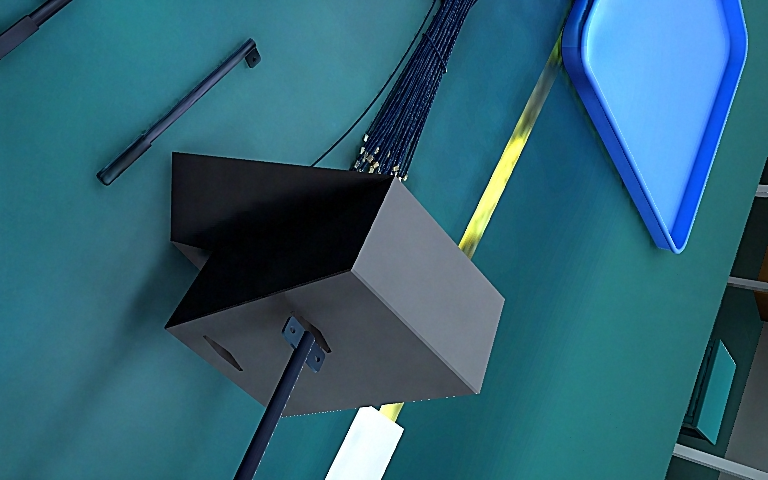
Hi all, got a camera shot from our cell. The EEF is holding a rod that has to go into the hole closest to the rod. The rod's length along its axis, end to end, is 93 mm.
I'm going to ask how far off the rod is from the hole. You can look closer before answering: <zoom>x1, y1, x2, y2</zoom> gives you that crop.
<zoom>200, 190, 490, 480</zoom>
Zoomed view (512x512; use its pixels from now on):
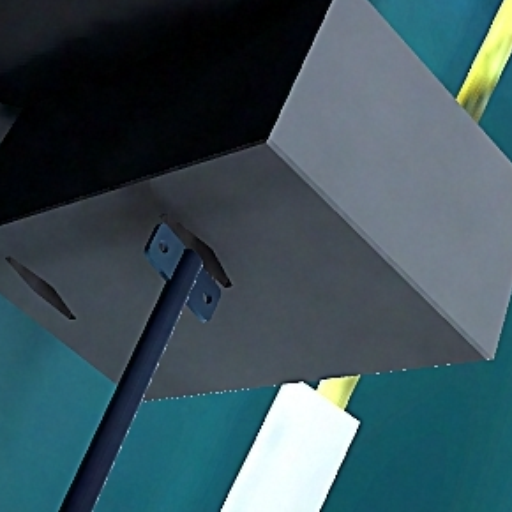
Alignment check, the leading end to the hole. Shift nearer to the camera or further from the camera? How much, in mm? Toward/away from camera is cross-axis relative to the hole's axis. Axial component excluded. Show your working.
Leading end at [192, 256], hole at [198, 251]
Gap along the axis ≈ 5.4 mm
Pushed straight in, it lands at [204, 231]
Its miss has a component of 20.3 px nearer to the camera
Scale that way ≈ 2.82 px/mm
Offset = 20.3 / 2.82 = 7.2 mm
Final answer: Further, 7.2 mm
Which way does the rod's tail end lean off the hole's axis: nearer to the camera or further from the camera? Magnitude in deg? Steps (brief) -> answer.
Leading end at [192, 256]
30 mm back along its center line: [125, 401]
If it were straight, that would be at [117, 412]
The difference has a component of 11.2 px nearer to the camera
At about 2.44 px/mm, that's 11.2 / 2.44 = 4.6 mm
Its tail end leans asin(4.6 / 30) = 9° that way, so its leading end points further from the camera
Final answer: Nearer, 9°
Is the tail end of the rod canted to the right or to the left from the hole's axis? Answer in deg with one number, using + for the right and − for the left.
1
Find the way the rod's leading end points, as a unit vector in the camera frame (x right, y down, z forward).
[0.26, -0.63, 0.73]
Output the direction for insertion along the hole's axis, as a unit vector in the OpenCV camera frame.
[0.32, -0.72, 0.62]
